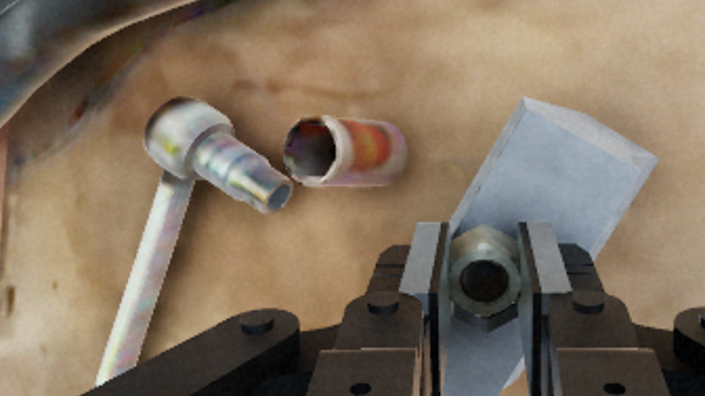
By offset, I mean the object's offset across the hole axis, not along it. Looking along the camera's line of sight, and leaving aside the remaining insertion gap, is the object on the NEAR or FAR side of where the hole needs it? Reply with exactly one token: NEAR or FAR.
NEAR
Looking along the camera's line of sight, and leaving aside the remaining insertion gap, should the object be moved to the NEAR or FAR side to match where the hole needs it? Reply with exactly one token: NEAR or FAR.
FAR
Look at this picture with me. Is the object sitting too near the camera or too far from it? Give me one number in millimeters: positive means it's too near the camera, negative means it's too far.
+10.8 mm
